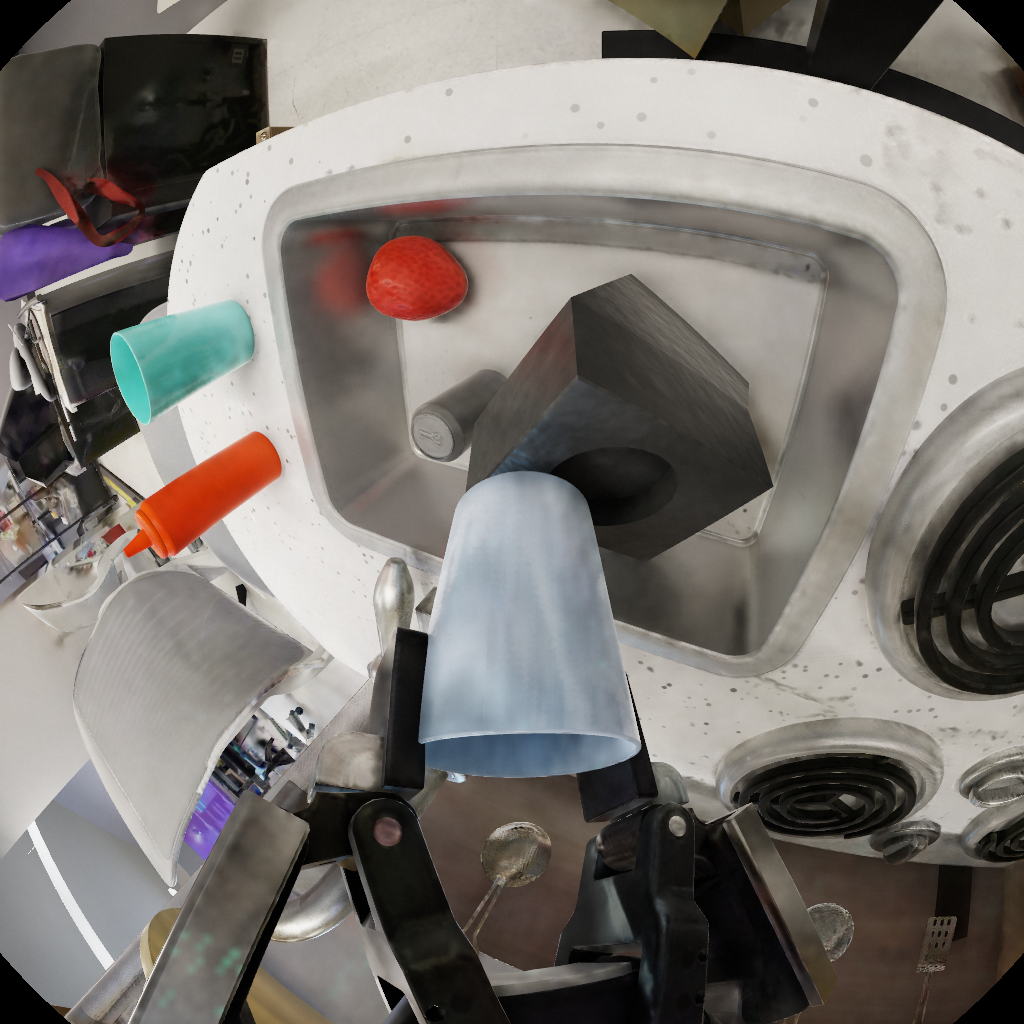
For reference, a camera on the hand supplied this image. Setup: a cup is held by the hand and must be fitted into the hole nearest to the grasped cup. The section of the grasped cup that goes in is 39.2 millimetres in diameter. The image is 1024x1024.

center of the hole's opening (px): x=610, y=491
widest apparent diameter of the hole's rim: 135 px
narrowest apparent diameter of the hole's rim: 78 px
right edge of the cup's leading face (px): x=589, y=513
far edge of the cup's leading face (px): x=528, y=558
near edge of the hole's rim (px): x=615, y=446
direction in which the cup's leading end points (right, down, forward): [-0.01, -0.74, 0.67]
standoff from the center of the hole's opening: 13 mm
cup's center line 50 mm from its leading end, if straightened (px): x=513, y=701
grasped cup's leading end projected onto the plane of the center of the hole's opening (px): x=523, y=480
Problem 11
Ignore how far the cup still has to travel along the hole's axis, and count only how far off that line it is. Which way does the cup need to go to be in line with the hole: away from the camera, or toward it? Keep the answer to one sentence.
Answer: It needs to go away from the camera.
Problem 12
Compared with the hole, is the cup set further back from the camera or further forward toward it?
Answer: Further forward
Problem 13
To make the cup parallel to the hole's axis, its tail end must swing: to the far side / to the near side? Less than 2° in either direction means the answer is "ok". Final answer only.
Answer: far side
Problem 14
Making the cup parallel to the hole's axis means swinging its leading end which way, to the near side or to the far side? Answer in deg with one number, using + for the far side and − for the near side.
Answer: -9.6
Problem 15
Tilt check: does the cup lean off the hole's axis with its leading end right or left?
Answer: left
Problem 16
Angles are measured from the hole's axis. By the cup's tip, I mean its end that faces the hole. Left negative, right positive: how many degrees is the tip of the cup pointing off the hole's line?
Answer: -4.6°
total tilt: 10.7°
